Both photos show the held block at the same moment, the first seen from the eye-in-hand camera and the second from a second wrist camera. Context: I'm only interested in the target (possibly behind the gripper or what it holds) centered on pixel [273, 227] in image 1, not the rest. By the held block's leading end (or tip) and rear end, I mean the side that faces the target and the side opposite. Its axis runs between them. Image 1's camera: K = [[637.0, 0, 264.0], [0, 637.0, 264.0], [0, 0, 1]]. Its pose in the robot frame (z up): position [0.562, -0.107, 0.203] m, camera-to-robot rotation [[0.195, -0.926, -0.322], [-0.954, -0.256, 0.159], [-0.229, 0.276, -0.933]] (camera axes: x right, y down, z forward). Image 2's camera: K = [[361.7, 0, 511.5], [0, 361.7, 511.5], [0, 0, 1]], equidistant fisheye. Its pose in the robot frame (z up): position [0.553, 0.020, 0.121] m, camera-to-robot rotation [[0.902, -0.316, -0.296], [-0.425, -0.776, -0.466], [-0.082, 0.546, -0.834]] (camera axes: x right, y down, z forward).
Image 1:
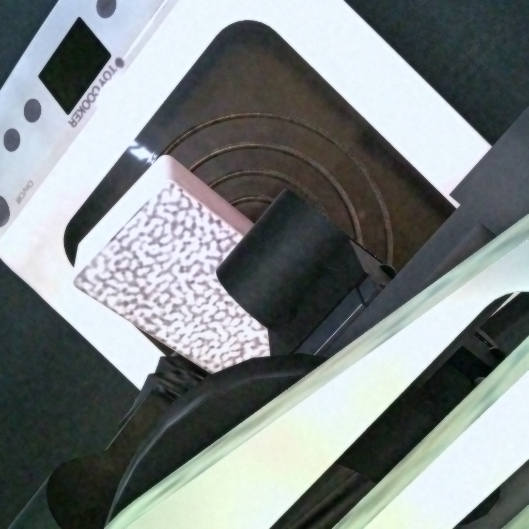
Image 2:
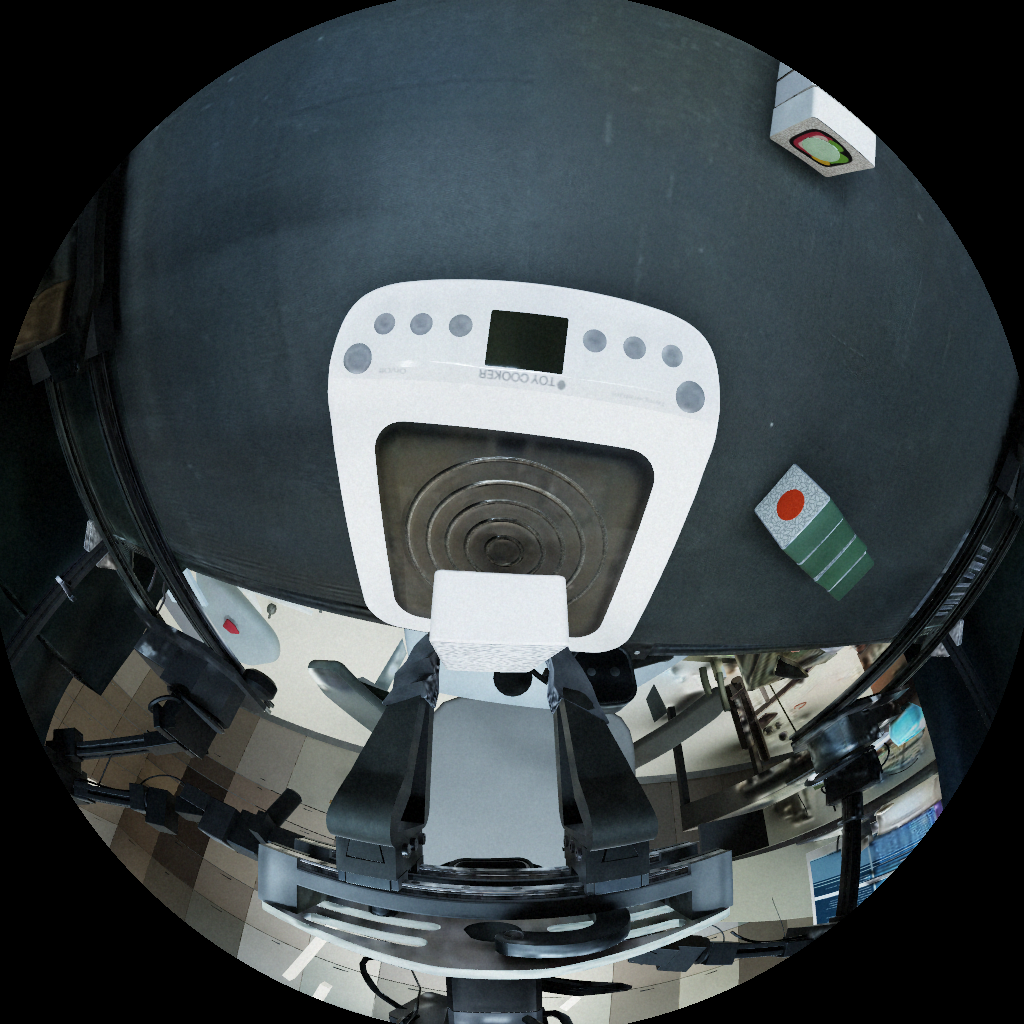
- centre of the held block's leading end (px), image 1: [216, 271]
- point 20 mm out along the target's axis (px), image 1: [259, 241]
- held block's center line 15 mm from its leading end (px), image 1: [222, 297]
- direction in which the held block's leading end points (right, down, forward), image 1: [-0.18, -0.46, 0.87]
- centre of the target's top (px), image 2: [525, 553]
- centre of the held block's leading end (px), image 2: [493, 605]
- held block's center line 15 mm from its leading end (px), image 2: [492, 645]
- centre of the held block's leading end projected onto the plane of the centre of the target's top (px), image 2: [503, 545]
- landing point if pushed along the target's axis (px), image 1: [247, 242]

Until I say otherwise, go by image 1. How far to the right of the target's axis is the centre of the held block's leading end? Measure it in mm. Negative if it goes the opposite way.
-9

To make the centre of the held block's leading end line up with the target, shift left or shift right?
right

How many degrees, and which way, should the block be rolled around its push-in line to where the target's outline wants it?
1.9° counterclockwise.

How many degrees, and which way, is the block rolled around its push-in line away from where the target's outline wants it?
1.9° clockwise.

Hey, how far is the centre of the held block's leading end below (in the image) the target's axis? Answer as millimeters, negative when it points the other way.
6

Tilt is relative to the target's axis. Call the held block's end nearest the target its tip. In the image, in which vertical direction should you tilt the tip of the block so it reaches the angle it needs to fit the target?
Down

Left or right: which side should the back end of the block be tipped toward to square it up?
Left
